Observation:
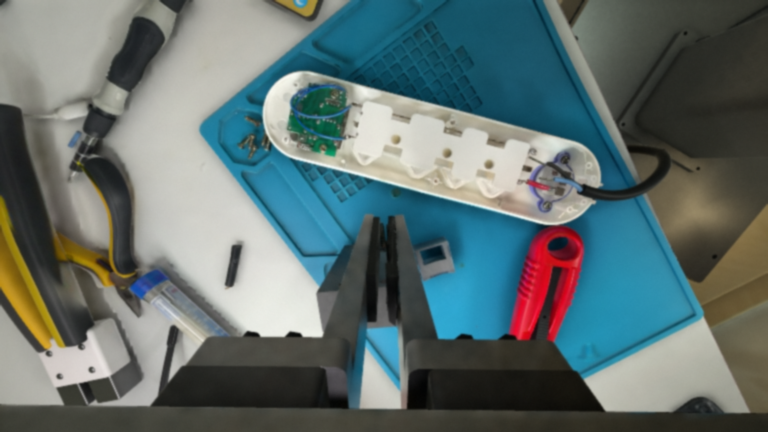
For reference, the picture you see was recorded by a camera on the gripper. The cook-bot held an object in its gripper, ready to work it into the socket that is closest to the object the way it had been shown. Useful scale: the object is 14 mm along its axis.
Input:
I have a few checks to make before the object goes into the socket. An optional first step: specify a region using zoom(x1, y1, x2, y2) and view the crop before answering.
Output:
zoom(330, 210, 450, 330)
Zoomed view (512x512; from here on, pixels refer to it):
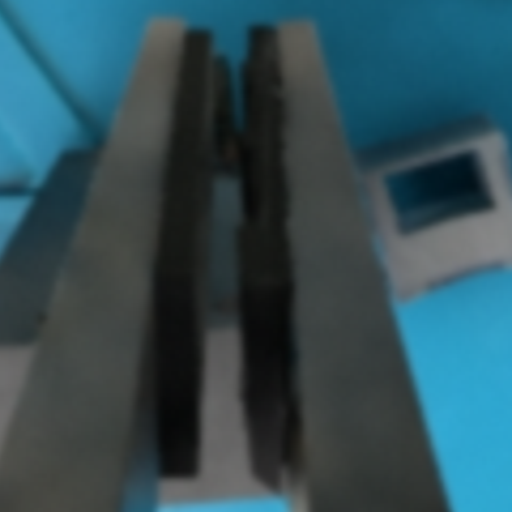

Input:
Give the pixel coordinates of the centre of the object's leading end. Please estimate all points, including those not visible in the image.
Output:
(232, 177)

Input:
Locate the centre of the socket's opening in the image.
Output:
(242, 302)

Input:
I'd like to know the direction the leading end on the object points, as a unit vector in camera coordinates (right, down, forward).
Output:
[0.11, 0.98, 0.19]

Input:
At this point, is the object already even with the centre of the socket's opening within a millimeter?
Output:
no

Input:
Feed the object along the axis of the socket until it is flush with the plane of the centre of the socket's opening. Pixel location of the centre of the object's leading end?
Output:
(247, 309)

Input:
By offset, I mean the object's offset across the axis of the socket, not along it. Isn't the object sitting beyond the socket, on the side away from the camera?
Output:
No

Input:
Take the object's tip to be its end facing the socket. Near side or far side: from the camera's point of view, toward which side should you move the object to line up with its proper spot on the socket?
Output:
Far side
